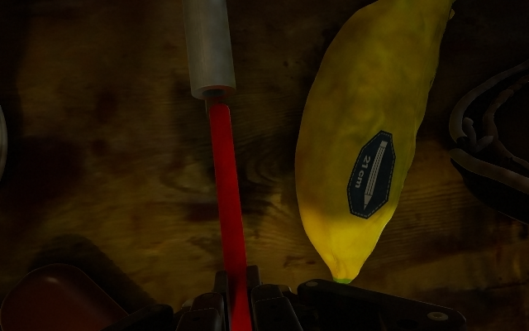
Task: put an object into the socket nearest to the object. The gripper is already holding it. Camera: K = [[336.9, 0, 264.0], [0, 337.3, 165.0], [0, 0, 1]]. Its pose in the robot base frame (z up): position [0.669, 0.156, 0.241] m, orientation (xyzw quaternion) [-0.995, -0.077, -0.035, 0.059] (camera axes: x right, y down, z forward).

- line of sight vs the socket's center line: 71 deg
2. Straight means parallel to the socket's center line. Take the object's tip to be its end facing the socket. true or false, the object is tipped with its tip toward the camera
false
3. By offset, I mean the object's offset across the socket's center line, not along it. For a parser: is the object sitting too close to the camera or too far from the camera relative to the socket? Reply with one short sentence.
It is too far from the camera.
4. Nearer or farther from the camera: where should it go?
nearer
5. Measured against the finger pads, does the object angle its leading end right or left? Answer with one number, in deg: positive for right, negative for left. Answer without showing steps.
0
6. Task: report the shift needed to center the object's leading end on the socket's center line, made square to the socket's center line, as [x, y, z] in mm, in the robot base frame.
[-1.4, -0.4, 13.2]
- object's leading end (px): (218, 106)
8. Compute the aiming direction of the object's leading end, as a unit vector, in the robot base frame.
[-0.27, 0.95, -0.17]
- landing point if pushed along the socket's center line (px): (218, 100)
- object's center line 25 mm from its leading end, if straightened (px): (223, 147)
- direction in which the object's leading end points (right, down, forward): [-0.13, -0.95, 0.27]
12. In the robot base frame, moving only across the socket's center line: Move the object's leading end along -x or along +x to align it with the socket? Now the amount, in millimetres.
1 mm -x
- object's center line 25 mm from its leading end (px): (222, 145)
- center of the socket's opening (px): (214, 93)
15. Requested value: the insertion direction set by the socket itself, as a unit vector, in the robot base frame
[-0.27, 0.96, 0.00]
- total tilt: 10 deg
